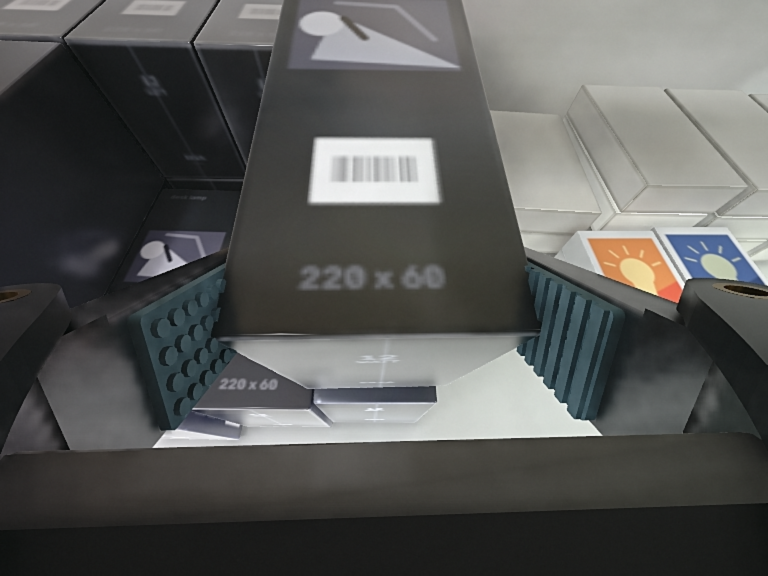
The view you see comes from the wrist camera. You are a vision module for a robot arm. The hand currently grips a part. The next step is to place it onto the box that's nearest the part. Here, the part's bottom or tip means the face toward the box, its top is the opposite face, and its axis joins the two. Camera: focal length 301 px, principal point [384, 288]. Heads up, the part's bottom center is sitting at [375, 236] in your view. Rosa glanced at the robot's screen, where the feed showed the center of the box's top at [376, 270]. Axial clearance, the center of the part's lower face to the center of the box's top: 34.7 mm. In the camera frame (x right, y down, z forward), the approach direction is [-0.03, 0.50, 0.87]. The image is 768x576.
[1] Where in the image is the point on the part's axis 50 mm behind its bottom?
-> [375, 179]

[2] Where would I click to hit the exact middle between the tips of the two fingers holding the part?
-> [377, 267]

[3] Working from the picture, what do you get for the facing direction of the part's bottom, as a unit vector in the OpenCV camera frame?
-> [-0.03, 0.41, 0.91]

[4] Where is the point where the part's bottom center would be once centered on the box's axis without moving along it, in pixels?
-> [377, 240]

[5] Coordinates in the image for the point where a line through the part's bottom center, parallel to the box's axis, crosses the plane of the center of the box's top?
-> [374, 266]

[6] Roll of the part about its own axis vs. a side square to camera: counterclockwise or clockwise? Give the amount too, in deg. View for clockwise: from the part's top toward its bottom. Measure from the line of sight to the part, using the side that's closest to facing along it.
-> counterclockwise, 1°

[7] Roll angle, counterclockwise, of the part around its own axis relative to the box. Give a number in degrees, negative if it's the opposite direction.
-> 1

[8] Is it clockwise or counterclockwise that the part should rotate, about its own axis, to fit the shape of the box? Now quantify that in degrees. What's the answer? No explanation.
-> clockwise, 1°

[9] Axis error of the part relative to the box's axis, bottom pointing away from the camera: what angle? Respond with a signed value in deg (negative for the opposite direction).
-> 6

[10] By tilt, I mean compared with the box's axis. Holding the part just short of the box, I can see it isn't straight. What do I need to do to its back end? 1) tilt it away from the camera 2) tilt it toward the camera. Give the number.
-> 1

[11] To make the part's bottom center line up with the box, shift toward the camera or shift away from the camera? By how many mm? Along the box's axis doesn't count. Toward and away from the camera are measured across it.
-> toward, 3 mm

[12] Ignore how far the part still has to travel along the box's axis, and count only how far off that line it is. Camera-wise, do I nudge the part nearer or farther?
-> nearer
